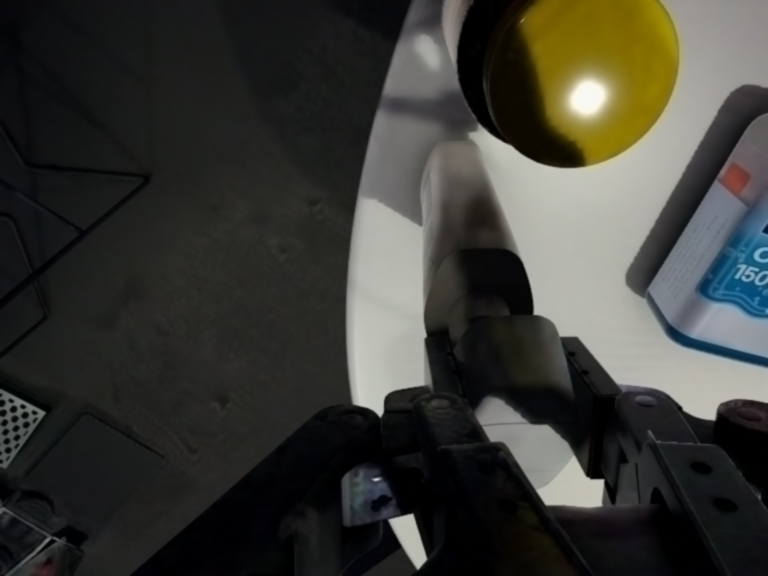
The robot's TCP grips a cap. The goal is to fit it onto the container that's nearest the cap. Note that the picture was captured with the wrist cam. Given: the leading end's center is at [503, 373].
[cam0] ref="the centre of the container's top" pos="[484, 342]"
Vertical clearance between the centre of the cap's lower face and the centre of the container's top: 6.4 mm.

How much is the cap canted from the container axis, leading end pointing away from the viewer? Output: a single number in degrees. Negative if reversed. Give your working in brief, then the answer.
If it were straight, the cap would be seen about 41° from end-on
It's seen about 52° from end-on
Its tail end leans 52 - 41 = 11° away from the viewer, so its leading end points toward the viewer
Answer: -11

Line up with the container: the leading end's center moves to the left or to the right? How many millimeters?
3.6 mm left

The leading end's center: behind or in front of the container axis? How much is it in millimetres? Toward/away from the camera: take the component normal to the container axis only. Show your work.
Leading end at [503, 373], container at [484, 342]
Gap along the axis ≈ 6.4 mm
Pushed straight on, it lands at [500, 358]
Its miss has a component of 18.9 px away from the viewer
Scale that way ≈ 2.83 px/mm
Offset = 18.9 / 2.83 = 6.7 mm
Answer: 6.7 mm behind

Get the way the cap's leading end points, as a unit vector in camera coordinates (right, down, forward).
[-0.01, -0.68, 0.73]
